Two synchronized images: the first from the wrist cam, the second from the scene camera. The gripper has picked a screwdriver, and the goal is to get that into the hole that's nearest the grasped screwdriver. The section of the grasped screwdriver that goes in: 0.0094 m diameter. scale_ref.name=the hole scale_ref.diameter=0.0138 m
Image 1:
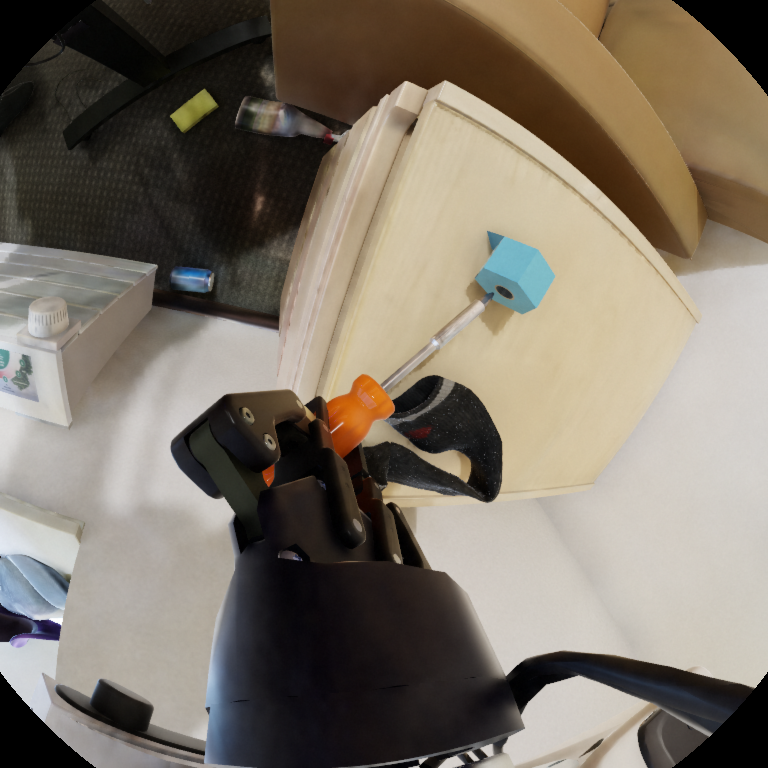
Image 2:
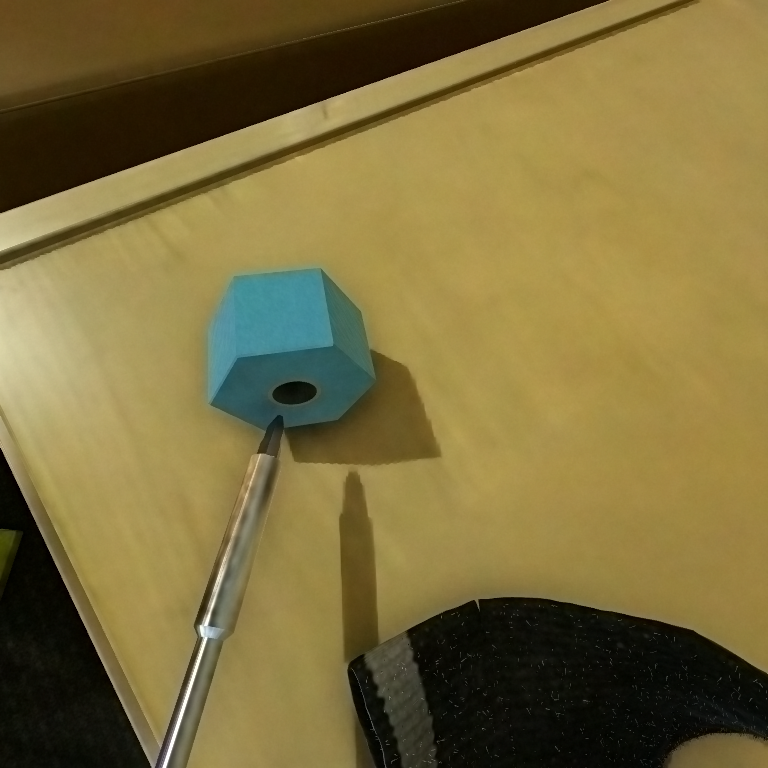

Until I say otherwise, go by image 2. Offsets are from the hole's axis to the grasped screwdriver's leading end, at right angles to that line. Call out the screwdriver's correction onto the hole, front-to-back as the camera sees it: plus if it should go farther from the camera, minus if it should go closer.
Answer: -3.6 mm
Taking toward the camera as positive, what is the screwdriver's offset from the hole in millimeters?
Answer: -3.6 mm
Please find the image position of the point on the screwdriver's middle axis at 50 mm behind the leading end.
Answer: [227, 585]
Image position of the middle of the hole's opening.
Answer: [294, 393]
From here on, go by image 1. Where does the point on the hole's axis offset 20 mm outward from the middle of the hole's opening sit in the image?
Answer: [490, 314]
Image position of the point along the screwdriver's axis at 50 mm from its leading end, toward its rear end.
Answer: [445, 334]
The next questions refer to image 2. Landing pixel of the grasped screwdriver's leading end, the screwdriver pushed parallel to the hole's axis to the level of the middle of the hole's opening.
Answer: [278, 400]
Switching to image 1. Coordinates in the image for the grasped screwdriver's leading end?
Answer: [493, 293]
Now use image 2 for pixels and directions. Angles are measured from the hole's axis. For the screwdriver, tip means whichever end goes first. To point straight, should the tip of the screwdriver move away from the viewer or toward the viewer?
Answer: toward
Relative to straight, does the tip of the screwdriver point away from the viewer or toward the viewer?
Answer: away
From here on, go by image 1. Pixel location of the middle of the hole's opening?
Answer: [504, 292]
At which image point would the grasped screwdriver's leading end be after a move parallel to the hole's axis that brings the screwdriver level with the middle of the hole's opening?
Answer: [497, 287]
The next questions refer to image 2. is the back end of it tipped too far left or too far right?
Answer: left
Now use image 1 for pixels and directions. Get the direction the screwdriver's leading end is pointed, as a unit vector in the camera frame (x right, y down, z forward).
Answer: [0.74, -0.64, 0.20]
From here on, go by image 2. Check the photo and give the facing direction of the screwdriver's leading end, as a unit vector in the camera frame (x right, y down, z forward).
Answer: [0.13, -0.79, 0.59]
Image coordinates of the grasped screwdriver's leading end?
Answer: [280, 416]
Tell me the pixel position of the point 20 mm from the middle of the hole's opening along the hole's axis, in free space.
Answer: [301, 451]
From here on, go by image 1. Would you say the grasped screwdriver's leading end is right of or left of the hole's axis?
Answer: left
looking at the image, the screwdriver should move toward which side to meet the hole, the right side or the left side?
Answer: the right side
